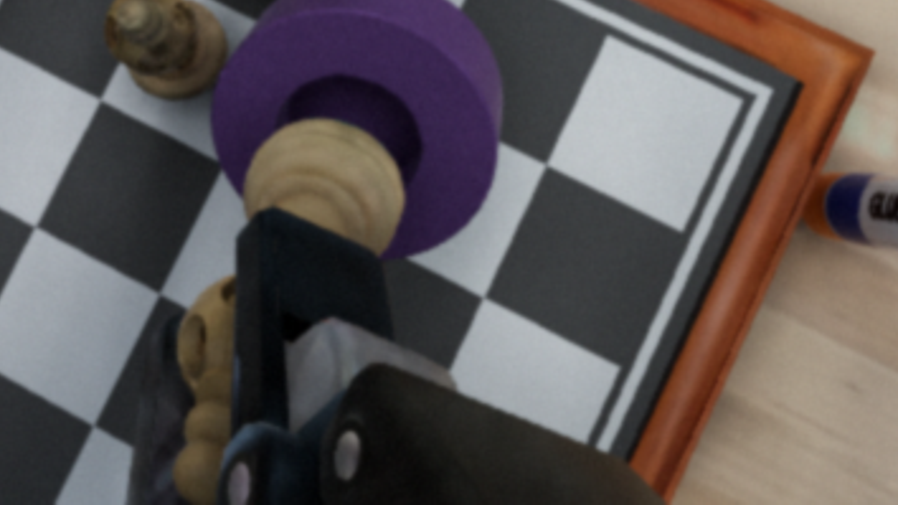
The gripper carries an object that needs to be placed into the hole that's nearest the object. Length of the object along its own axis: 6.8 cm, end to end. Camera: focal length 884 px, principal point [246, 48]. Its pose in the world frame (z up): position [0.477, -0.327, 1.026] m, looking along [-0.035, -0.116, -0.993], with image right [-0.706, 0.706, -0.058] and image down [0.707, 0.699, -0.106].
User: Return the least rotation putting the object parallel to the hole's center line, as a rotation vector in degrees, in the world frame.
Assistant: [0, -1, 0]
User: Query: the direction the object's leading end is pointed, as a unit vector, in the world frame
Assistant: [-0.54, -0.17, -0.82]
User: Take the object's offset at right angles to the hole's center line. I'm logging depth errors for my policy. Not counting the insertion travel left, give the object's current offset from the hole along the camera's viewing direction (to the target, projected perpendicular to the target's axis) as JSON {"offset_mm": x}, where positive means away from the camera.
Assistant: {"offset_mm": -3.2}
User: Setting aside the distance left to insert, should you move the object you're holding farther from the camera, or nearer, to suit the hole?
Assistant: Farther
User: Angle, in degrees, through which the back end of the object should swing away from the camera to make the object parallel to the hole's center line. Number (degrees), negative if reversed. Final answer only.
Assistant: 0
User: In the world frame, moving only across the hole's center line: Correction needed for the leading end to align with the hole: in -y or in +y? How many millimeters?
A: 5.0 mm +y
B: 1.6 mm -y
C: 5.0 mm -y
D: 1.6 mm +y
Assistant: D
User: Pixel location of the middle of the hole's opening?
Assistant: [346, 144]
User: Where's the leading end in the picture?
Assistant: [327, 183]
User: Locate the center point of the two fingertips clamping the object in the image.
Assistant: [259, 291]
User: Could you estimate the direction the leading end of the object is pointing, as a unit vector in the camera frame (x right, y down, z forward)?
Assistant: [0.31, -0.42, 0.85]
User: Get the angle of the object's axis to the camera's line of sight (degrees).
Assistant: 36°
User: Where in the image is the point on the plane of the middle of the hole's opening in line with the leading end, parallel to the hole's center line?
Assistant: [349, 130]
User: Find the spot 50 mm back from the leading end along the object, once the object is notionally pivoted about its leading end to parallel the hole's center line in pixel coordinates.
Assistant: [247, 385]
